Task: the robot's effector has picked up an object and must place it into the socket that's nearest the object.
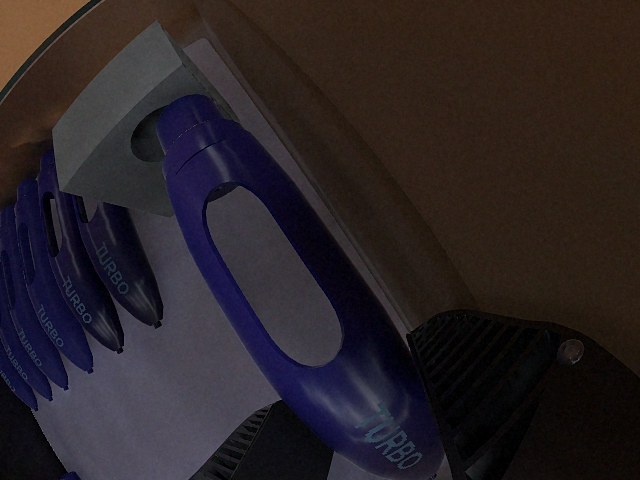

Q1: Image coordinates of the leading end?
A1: (185, 118)

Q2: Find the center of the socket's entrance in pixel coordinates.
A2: (167, 134)

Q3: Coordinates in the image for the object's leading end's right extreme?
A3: (214, 104)

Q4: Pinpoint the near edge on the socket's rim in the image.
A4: (153, 110)

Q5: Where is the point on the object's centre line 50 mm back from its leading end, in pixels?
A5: (247, 226)

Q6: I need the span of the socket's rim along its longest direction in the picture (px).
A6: 79 px

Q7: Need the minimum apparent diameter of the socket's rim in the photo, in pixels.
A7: 50 px

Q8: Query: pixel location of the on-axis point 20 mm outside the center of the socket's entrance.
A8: (185, 171)

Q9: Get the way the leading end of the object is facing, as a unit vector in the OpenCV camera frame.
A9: [-0.56, -0.81, 0.15]

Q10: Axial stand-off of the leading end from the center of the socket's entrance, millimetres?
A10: 2.7 mm

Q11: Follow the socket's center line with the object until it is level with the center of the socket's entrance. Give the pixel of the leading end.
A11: (183, 114)

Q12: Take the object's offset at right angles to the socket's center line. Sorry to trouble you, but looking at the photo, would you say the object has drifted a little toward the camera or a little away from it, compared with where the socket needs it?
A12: toward

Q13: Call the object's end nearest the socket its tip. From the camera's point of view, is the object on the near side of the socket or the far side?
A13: The near side.

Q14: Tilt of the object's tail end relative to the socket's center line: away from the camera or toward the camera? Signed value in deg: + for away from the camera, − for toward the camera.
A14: -1
